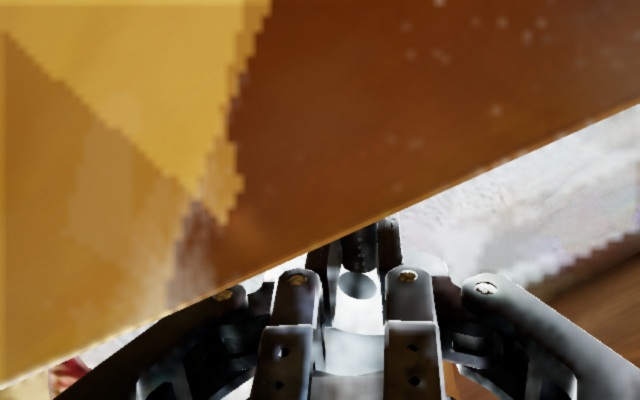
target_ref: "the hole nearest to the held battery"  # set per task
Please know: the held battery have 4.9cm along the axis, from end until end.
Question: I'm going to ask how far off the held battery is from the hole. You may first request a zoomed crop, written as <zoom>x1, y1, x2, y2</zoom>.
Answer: <zoom>290, 210, 400, 320</zoom>
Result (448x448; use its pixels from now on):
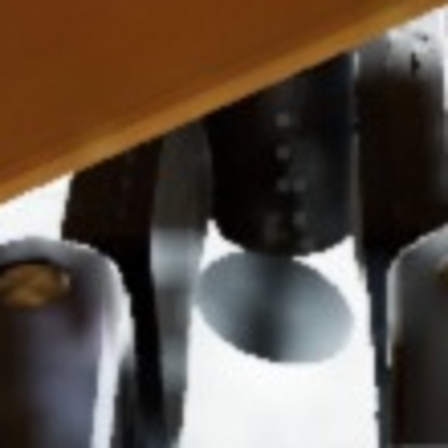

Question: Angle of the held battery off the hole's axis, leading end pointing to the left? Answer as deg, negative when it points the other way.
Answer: -15

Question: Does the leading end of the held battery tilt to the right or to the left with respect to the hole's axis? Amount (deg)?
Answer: right, 15 degrees

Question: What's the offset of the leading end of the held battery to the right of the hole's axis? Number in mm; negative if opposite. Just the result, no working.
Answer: -0.5
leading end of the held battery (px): [286, 230]
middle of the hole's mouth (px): [274, 306]
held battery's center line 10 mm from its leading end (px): [279, 125]
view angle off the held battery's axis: 60 degrees
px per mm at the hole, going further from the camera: 6.9
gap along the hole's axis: 7.9 mm
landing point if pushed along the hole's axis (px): [268, 304]
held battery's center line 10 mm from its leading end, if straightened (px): [309, 132]
